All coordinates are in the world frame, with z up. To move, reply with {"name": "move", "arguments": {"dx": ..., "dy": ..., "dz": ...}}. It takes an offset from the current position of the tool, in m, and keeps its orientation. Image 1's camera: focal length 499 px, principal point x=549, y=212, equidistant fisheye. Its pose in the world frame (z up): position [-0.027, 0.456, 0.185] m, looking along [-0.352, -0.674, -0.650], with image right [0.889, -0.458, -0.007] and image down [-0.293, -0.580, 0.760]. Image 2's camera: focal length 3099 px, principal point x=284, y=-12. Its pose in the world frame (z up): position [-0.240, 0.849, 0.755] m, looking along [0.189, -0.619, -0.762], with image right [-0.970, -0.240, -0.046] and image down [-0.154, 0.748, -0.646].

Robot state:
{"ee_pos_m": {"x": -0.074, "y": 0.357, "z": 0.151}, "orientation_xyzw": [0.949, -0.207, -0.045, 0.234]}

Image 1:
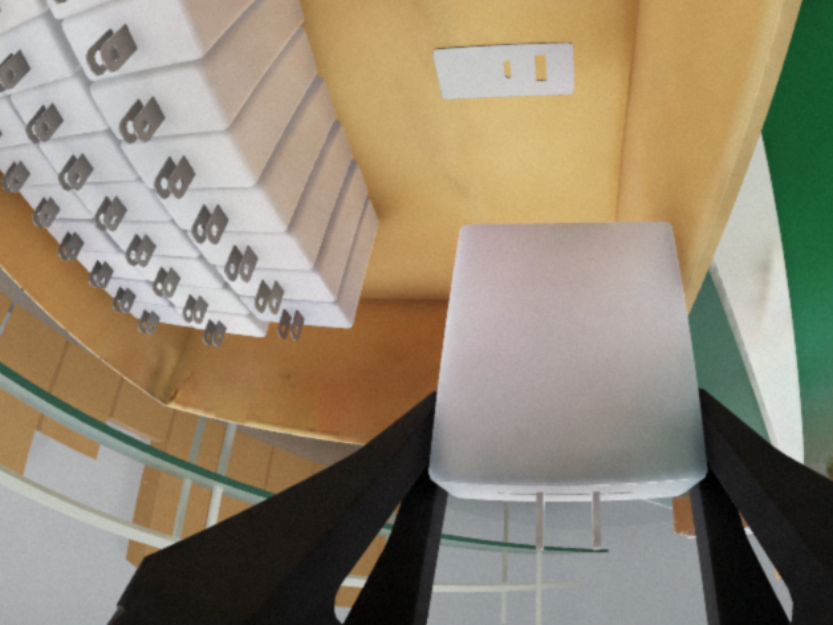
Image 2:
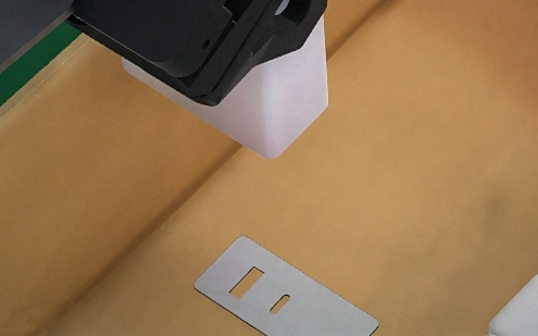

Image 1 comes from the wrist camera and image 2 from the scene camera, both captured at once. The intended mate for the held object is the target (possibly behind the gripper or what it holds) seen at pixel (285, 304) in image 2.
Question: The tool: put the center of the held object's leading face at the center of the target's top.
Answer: {"name": "move", "arguments": {"dx": -0.017, "dy": 0.015, "dz": -0.077}}

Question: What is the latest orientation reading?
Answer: [0.949, -0.207, -0.045, 0.234]
